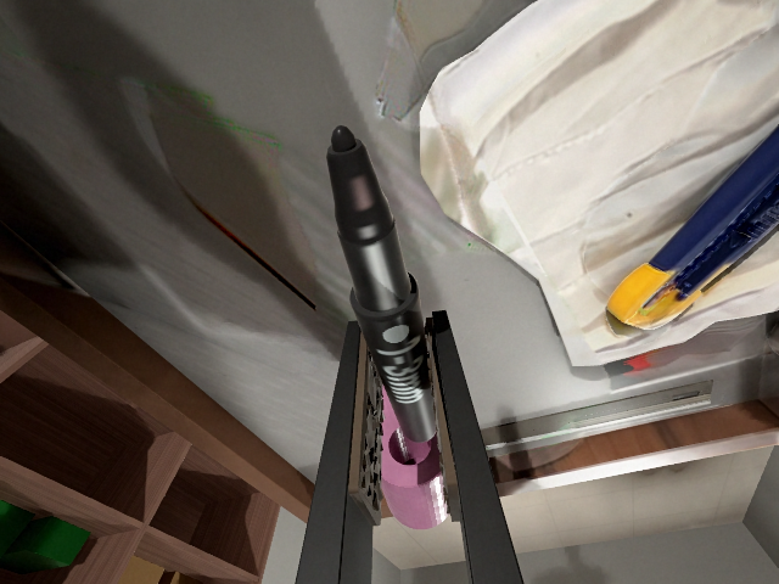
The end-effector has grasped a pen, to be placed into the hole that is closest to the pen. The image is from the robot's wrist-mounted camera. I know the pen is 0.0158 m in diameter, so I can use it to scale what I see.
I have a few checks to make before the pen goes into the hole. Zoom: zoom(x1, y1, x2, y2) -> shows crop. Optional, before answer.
zoom(300, 280, 540, 520)
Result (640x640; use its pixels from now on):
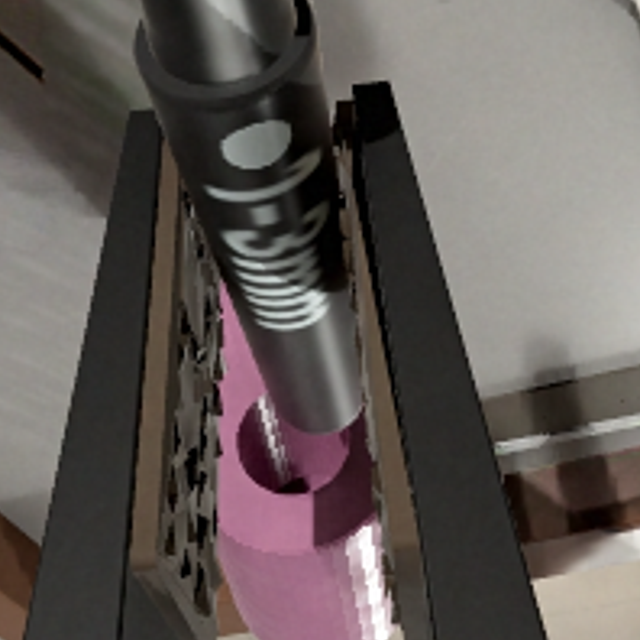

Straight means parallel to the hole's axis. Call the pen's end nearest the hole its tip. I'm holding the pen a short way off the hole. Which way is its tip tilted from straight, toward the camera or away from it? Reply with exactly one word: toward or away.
away

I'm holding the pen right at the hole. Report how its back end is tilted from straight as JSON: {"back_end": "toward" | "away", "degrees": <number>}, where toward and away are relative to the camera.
{"back_end": "toward", "degrees": 14.3}

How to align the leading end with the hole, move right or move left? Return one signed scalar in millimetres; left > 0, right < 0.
+5.9

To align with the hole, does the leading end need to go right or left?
Left

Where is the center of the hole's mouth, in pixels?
(292,437)

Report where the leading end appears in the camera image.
(318,387)

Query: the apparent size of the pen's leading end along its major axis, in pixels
98

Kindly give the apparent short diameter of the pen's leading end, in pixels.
95

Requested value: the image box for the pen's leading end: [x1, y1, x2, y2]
[271, 340, 366, 438]

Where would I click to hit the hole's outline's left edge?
(236,449)

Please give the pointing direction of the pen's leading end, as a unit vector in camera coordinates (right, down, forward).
[0.16, 0.65, 0.74]

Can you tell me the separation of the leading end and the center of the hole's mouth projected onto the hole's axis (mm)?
12.6

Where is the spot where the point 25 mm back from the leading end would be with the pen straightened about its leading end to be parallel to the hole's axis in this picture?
(299,285)

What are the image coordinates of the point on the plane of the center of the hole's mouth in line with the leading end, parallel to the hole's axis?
(326,431)
